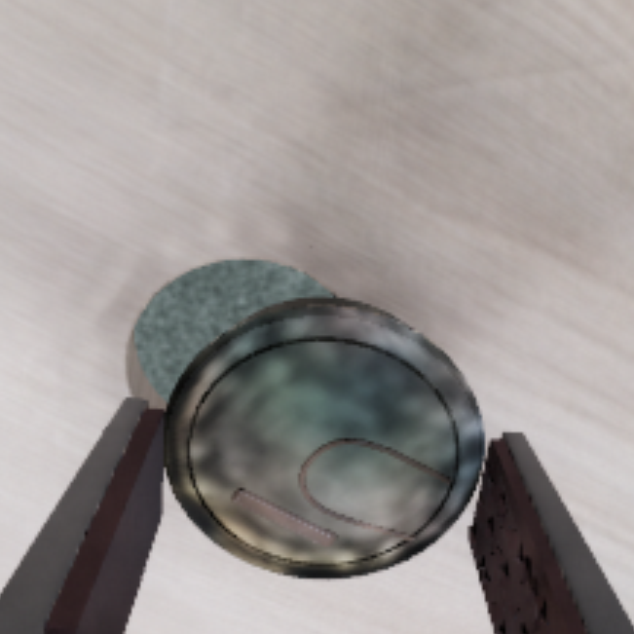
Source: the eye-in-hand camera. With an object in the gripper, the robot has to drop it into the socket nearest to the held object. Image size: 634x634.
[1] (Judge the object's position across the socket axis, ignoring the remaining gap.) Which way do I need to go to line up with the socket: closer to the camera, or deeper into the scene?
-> Deeper into the scene.

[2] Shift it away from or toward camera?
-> Away

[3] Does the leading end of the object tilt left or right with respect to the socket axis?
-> right

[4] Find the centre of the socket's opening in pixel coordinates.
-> (244, 371)

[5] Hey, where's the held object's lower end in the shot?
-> (322, 414)

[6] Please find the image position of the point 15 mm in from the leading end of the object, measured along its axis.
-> (320, 464)

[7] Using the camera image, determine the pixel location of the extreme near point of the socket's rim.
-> (229, 259)

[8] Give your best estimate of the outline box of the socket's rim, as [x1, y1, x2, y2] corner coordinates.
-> [126, 259, 361, 469]

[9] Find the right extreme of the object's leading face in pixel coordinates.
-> (450, 404)

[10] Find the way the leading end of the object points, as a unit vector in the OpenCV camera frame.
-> [0.01, -0.34, 0.94]

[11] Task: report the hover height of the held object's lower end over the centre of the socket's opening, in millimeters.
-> 23 mm

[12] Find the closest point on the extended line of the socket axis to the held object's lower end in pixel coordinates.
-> (247, 433)

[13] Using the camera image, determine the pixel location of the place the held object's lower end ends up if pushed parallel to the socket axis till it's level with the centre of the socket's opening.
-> (309, 354)

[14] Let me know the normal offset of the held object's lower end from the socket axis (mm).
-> 13 mm
